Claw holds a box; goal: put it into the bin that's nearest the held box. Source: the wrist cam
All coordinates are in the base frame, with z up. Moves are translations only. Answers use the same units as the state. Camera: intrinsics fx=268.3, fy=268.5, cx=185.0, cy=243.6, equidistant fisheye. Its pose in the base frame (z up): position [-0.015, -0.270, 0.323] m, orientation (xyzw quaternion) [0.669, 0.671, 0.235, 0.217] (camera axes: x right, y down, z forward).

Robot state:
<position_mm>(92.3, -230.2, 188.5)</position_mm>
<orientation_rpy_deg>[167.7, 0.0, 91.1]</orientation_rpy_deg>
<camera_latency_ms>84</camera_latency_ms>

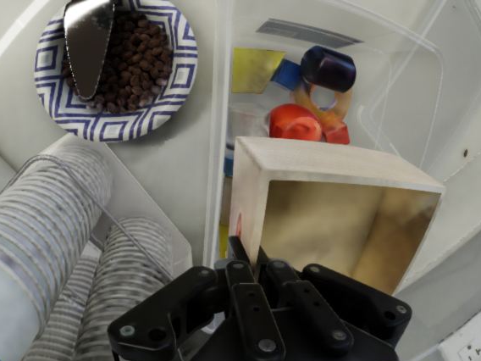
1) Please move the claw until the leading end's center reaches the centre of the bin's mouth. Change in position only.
(-5.7, 19.4, -8.4)
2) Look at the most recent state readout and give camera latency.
84 ms
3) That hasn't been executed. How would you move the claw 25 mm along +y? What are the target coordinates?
(92.3, -205.2, 188.5)
